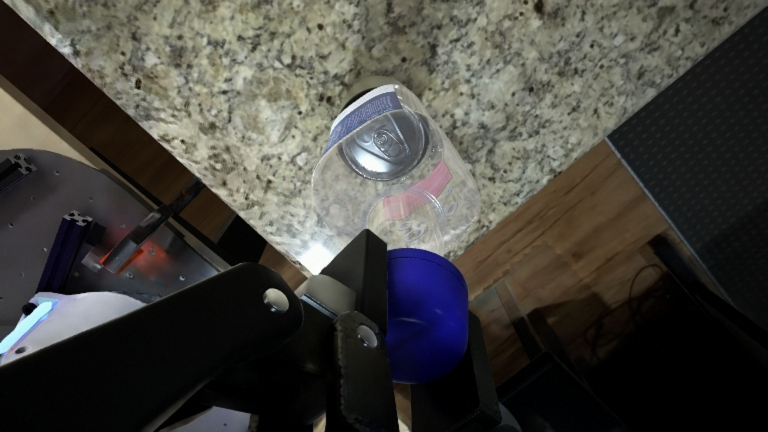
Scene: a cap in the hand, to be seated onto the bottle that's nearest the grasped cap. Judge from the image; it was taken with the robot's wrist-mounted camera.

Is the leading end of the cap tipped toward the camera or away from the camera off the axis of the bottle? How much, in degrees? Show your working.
Leading end at [410, 292]
20 mm back along its center line: [405, 349]
If it were straight, that would be at [417, 334]
The difference has a component of 14.5 px away from the camera
At about 3.63 px/mm, that's 14.5 / 3.63 = 4.0 mm
Its tail end leans asin(4.0 / 20) = 12° that way, so its leading end points toward the camera
Answer: Toward, 12°
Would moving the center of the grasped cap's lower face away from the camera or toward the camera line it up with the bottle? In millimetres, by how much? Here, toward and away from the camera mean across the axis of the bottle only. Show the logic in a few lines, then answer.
Leading end at [410, 292], bottle at [405, 250]
Gap along the axis ≈ 28.9 mm
Pushed straight on, it lands at [403, 249]
Its miss has a component of 1.3 px toward the camera
Scale that way ≈ 2.82 px/mm
Offset = 1.3 / 2.82 = 0.5 mm
Answer: Away, 0.5 mm
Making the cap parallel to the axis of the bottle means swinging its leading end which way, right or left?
Left
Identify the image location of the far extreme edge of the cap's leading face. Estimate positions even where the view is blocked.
[419, 332]
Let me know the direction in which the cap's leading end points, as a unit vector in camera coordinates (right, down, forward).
[0.11, -0.54, 0.83]
